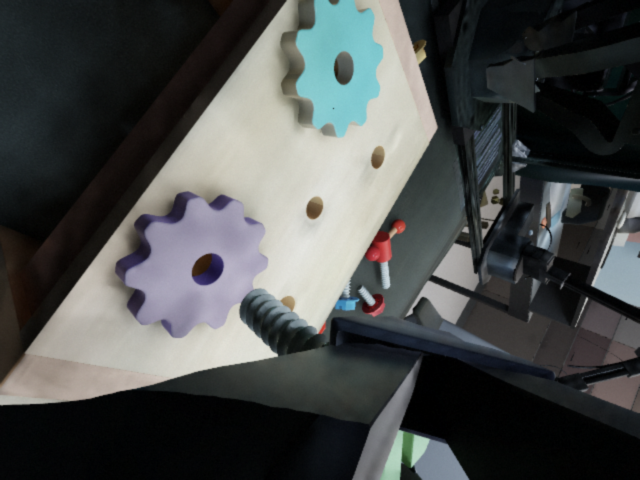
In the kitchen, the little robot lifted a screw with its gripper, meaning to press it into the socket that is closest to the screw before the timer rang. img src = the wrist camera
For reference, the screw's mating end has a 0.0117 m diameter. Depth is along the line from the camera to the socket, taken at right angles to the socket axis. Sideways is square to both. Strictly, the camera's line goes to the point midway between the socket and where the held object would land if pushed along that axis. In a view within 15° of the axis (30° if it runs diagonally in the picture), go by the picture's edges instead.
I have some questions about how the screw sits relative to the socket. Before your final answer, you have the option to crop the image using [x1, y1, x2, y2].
[180, 190, 390, 400]
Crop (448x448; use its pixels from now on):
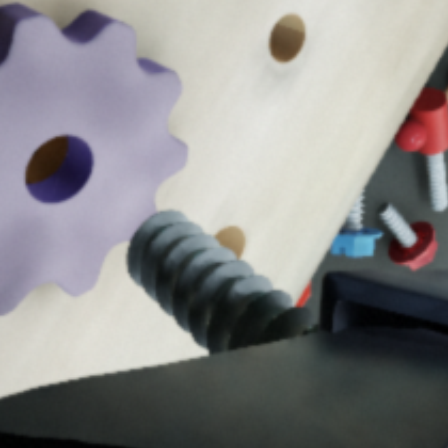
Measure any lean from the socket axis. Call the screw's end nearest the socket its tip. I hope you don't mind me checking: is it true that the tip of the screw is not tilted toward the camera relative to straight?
Yes
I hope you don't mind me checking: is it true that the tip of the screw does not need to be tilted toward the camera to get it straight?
No
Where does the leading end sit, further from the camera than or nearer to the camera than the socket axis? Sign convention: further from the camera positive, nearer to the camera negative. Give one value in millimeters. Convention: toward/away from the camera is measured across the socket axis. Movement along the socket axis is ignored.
3.1
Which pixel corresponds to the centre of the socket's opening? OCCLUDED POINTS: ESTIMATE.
[60, 169]
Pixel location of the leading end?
[157, 239]
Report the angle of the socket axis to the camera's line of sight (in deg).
37 degrees
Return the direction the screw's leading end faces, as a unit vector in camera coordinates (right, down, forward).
[-0.65, -0.30, 0.70]
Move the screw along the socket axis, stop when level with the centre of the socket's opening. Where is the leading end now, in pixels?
[73, 178]
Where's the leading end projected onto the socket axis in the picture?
[144, 231]
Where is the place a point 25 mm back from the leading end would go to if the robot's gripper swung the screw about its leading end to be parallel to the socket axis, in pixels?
[273, 325]
